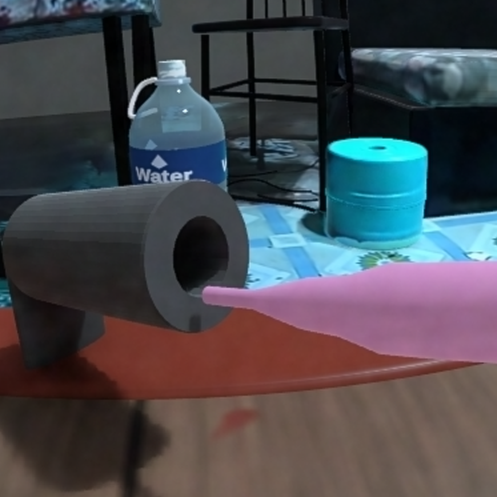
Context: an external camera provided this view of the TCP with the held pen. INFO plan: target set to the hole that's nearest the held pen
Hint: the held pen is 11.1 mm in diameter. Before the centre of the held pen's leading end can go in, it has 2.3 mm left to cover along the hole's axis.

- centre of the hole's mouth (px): (202, 256)
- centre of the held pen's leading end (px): (208, 295)
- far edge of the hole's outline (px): (228, 259)
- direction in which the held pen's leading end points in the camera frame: [-0.64, 0.09, 0.76]
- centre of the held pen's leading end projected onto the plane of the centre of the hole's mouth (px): (197, 293)
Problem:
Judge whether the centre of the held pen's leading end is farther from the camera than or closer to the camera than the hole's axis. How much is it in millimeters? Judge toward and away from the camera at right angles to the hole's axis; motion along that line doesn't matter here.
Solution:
closer, 0.4 mm
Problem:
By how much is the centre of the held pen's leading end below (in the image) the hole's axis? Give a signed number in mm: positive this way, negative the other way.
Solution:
+6.0
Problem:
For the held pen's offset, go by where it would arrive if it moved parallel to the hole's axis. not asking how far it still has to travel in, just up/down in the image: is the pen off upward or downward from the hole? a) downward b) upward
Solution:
a
